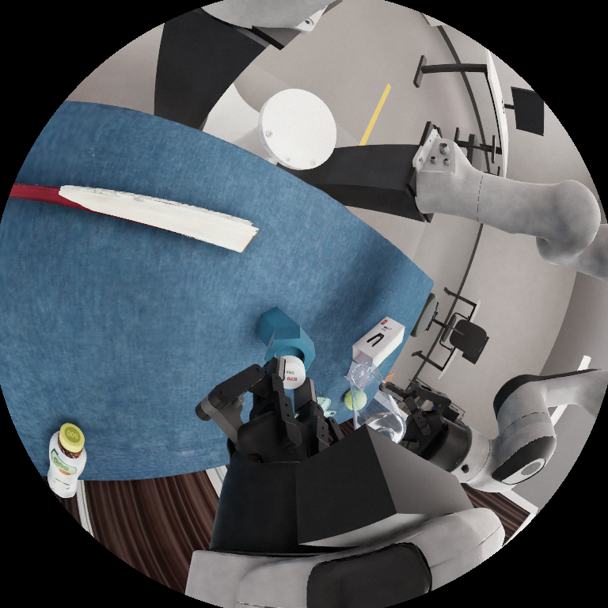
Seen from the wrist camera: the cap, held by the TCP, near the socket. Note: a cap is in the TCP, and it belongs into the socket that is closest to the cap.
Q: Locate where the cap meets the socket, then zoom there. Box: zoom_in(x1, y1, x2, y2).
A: zoom_in(230, 310, 330, 410)
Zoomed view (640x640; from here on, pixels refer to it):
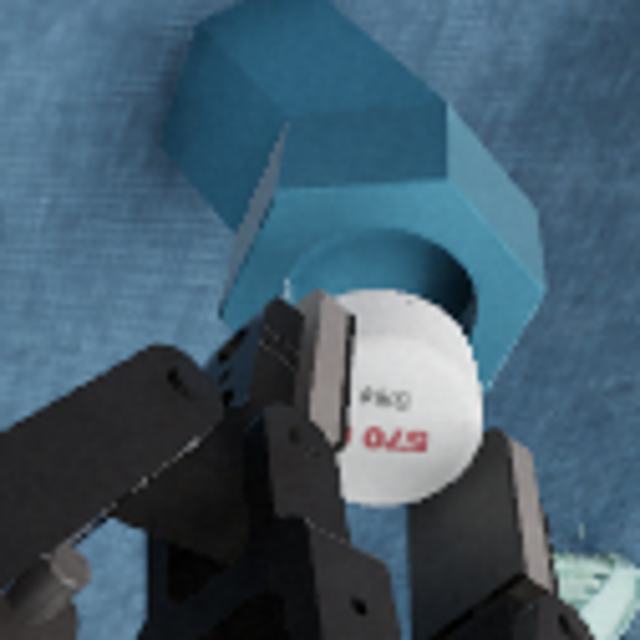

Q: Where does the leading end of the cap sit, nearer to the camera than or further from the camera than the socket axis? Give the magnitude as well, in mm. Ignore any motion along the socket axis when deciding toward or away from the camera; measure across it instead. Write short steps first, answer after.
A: Leading end at [377, 373], socket at [380, 308]
Gap along the axis ≈ 20.9 mm
Pushed straight in, it lands at [381, 299]
Its miss has a component of 8.5 px nearer to the camera
Scale that way ≈ 4.46 px/mm
Offset = 8.5 / 4.46 = 1.9 mm
So: 1.9 mm nearer
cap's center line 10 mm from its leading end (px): [377, 405]
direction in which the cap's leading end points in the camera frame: [-0.06, -0.25, 0.97]
